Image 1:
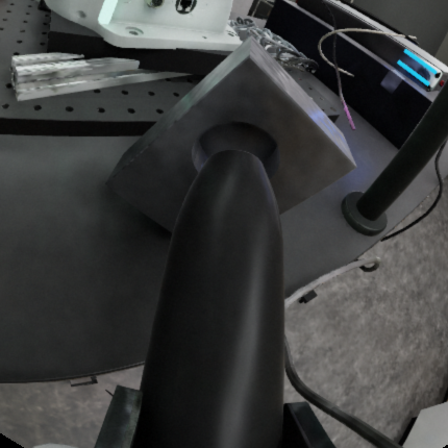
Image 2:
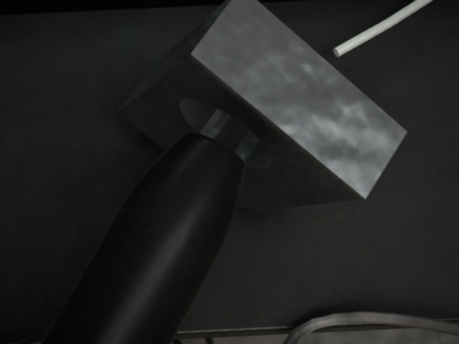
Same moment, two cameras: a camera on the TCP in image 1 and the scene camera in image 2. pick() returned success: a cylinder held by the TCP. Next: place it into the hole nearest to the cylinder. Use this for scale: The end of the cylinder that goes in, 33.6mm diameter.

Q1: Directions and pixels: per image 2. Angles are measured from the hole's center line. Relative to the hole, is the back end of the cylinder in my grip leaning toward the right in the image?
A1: Yes
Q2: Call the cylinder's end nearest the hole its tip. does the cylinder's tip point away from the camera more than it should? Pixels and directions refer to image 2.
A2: no
